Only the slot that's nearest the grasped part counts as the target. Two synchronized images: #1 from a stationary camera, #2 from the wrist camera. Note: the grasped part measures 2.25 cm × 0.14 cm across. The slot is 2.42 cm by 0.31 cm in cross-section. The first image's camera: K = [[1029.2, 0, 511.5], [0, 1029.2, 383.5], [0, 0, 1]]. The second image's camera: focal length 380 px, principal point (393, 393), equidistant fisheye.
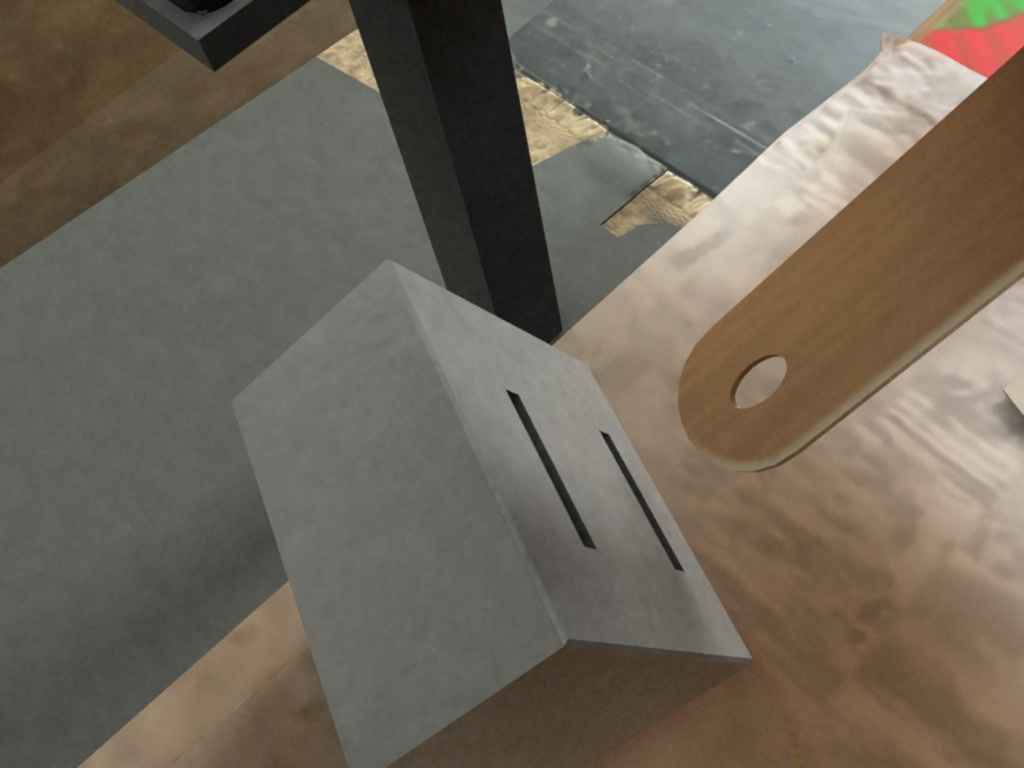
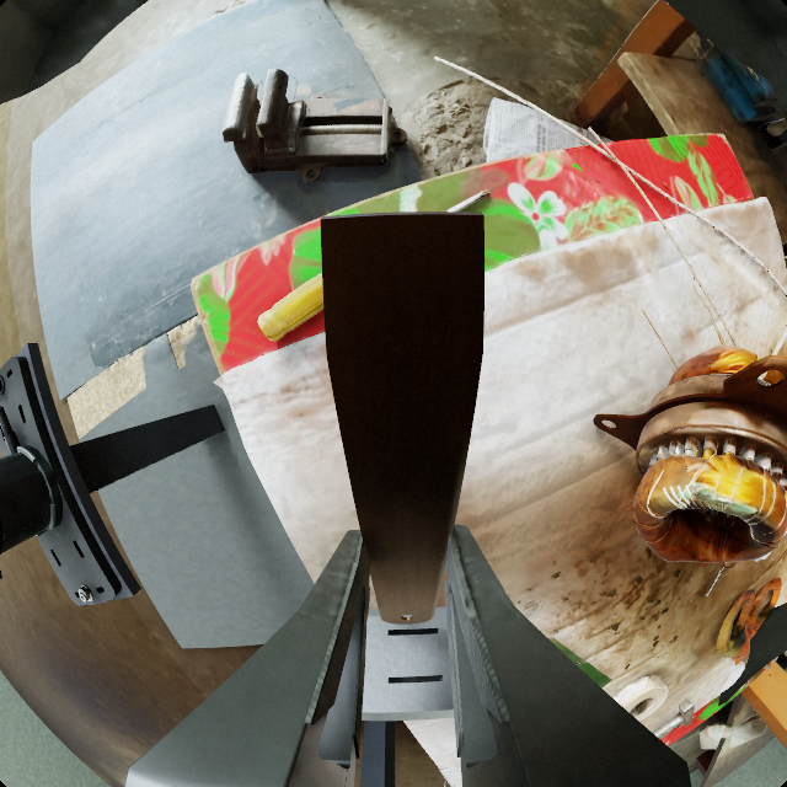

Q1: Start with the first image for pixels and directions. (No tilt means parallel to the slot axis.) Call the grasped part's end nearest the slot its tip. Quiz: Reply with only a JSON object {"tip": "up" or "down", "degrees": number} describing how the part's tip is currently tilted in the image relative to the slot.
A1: {"tip": "down", "degrees": 3.8}
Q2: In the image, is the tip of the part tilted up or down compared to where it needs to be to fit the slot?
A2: down
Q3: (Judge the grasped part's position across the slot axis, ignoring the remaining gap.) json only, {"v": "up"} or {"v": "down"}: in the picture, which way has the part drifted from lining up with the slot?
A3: {"v": "up"}
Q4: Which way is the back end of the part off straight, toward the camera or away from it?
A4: Toward the camera, by 6.5°.
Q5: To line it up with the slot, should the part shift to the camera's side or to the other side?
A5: the camera's side
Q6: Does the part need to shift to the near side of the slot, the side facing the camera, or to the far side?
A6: near
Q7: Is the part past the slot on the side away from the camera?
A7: Yes
